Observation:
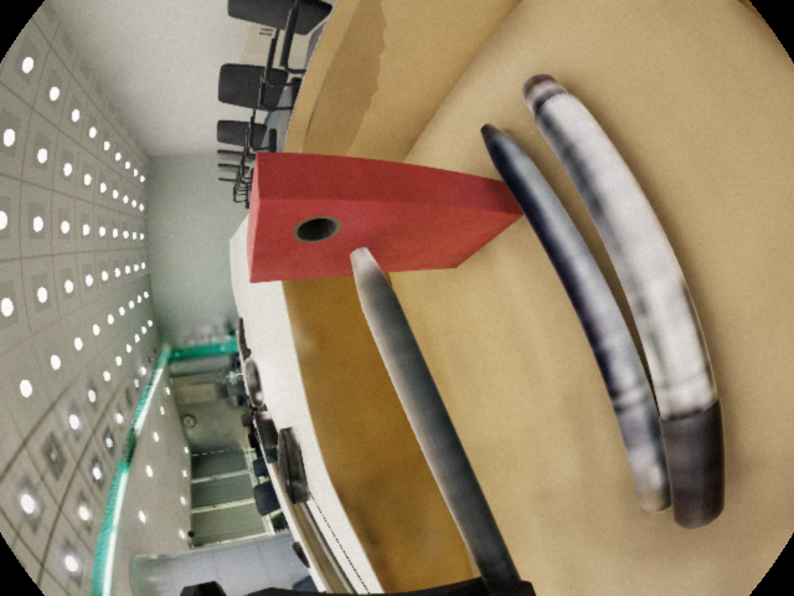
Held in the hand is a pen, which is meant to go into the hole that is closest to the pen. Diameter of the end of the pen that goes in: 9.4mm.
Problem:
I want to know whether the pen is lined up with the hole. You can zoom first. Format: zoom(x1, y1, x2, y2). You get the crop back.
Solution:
zoom(250, 150, 450, 350)
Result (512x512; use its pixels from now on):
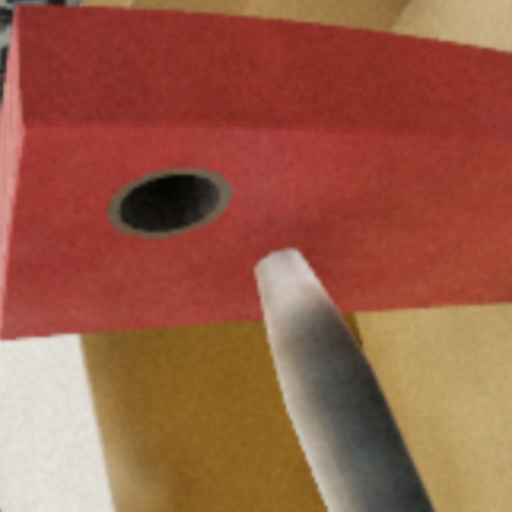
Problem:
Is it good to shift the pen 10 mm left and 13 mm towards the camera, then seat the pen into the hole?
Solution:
Not yet. Tilt the pen's back end 7° left, pivoting on its leading end. Then make that move, and slide it straight in.
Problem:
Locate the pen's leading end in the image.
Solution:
(277, 262)
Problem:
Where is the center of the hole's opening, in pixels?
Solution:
(169, 204)
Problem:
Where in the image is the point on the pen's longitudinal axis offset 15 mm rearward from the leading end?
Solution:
(323, 372)
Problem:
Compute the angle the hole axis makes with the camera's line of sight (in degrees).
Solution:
58°
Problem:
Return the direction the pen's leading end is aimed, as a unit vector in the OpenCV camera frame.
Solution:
[-0.39, -0.88, 0.26]
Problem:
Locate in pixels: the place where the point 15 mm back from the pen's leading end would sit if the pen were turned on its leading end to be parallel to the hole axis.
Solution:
(307, 377)
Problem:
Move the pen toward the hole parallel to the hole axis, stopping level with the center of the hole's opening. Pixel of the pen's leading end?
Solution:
(271, 238)
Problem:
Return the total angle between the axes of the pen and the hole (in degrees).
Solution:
7°
